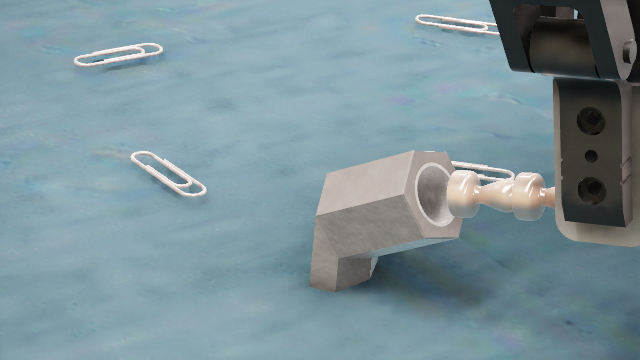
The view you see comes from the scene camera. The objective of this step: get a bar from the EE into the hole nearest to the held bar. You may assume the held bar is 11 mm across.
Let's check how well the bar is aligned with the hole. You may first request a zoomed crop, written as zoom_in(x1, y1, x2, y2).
zoom_in(420, 90, 630, 300)
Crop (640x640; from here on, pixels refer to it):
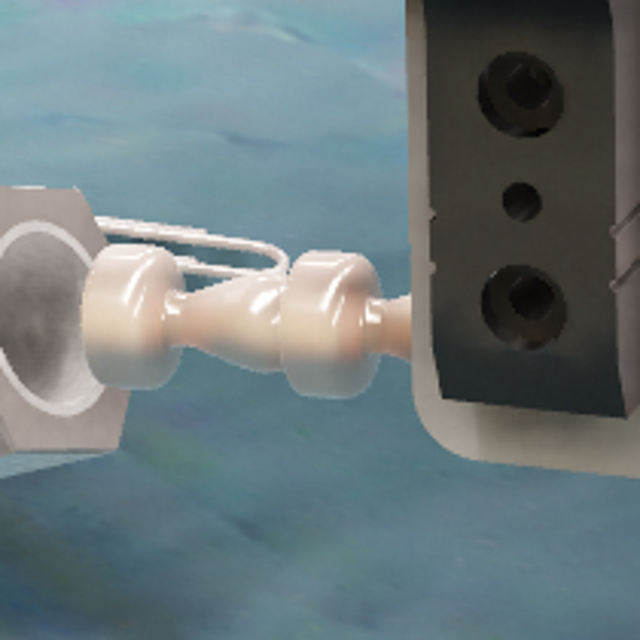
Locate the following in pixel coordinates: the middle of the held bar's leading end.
(105, 315)
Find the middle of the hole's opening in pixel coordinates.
(50, 318)
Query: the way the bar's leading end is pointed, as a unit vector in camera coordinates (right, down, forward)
[-0.90, -0.03, 0.43]
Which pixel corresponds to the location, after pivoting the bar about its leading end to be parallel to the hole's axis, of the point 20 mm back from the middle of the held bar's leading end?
(308, 266)
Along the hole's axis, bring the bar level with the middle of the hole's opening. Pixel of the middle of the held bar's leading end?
(46, 330)
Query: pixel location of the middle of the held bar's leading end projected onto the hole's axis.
(108, 303)
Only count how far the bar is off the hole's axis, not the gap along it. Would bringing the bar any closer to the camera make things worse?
Yes
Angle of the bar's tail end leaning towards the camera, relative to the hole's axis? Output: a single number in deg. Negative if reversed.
-15.9
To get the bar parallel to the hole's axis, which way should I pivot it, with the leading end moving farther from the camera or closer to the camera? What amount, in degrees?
farther, 15.9°
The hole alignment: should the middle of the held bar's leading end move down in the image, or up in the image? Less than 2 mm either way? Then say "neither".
neither
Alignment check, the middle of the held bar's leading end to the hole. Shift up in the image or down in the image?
up
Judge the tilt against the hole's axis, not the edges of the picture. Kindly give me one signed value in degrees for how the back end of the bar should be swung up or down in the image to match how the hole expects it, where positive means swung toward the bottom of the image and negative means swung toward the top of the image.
-14.9°
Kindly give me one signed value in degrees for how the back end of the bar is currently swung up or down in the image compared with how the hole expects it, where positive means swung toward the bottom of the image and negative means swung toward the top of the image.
+14.9°
